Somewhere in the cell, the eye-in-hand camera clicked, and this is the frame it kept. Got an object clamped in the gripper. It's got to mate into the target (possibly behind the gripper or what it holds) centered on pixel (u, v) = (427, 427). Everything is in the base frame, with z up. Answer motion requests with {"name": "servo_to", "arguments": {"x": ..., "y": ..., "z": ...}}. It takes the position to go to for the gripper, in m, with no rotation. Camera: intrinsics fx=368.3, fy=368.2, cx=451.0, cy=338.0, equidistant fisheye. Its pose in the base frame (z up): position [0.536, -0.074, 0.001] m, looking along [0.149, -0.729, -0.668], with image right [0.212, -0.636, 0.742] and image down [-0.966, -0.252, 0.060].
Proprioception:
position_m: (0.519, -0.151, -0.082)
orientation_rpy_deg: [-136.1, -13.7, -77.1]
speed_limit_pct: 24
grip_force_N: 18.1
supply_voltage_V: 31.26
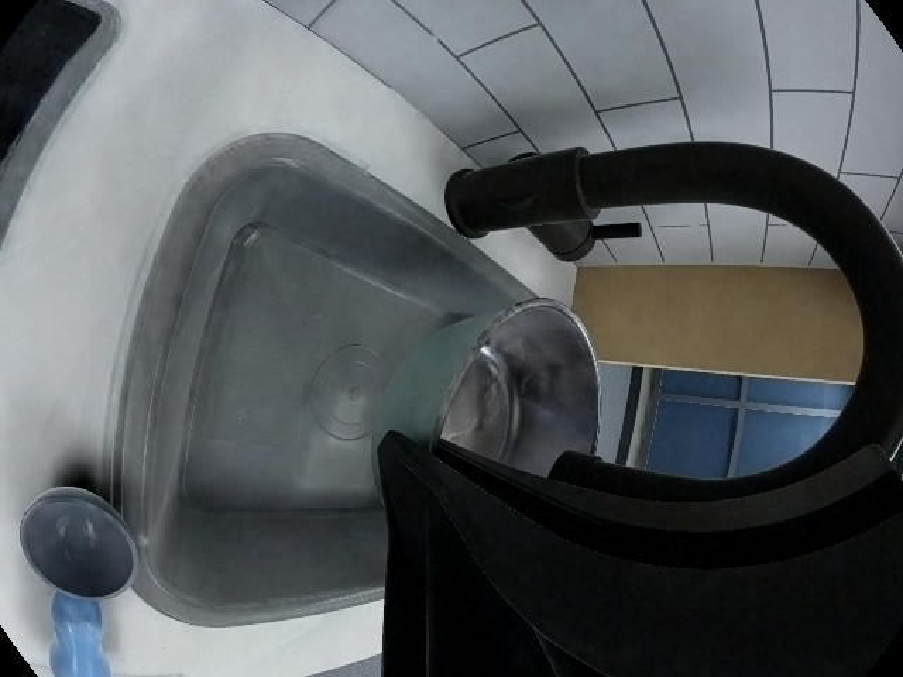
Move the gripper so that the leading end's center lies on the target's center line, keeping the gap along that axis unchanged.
{"name": "servo_to", "arguments": {"x": 0.519, "y": -0.140, "z": -0.082}}

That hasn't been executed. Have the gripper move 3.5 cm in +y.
{"name": "servo_to", "arguments": {"x": 0.519, "y": -0.116, "z": -0.082}}
